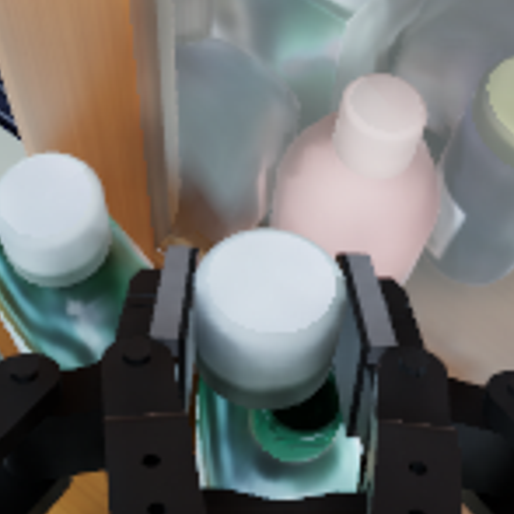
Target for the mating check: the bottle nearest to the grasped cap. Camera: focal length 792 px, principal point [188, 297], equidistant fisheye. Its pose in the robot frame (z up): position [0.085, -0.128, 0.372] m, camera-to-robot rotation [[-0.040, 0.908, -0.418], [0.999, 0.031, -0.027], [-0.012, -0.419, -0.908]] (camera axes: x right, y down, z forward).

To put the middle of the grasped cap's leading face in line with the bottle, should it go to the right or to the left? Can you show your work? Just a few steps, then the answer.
Leading end at [263, 348], bottle at [304, 395]
Gap along the axis ≈ 16.5 mm
Pushed straight on, it lands at [258, 373]
Its miss has a component of 50.8 px to the left
Scale that way ≈ 4.2 px/mm
Offset = 50.8 / 4.2 = 12.1 mm
Final answer: right
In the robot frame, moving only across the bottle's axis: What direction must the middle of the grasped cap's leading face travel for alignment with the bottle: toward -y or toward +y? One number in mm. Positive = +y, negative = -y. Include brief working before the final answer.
Move to the right ≈ 12.1 mm, along [0.28, 0.96, 0.00]
Move away from the viewer ≈ -1.9 mm, along [-0.96, 0.28, 0.00]
y: 12.1 × 0.96 + -1.9 × 0.28 = 11.1 mm
Final answer: 11.1
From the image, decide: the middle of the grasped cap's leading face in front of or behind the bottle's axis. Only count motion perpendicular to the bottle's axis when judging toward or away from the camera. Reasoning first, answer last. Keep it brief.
Leading end at [263, 348], bottle at [304, 395]
Gap along the axis ≈ 16.5 mm
Pushed straight on, it lands at [258, 373]
Its miss has a component of 7.6 px away from the viewer
Scale that way ≈ 3.97 px/mm
Offset = 7.6 / 3.97 = 1.9 mm
Final answer: behind
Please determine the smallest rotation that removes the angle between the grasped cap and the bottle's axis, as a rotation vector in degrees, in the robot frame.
[0, 12, 0]
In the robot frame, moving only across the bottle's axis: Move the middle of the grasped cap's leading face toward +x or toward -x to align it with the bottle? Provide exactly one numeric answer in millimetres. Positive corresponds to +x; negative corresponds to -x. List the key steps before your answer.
Move to the right ≈ 12.1 mm, along [0.28, 0.96, 0.00]
Move away from the viewer ≈ -1.9 mm, along [-0.96, 0.28, 0.00]
x: 12.1 × 0.28 + -1.9 × -0.96 = 5.2 mm
Final answer: 5.2
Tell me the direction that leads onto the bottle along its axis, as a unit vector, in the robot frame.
[0.00, 0.00, -1.00]
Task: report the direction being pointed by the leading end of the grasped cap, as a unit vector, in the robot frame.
[0.22, 0.00, -0.98]
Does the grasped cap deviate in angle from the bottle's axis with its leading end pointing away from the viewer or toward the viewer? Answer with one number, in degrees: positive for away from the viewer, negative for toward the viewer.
-12
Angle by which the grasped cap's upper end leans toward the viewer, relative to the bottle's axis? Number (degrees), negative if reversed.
-12
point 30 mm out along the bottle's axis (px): [322, 349]
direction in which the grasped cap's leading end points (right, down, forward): [0.00, 0.60, 0.80]
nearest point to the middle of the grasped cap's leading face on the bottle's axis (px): [313, 372]
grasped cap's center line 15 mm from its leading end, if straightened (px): [268, 321]
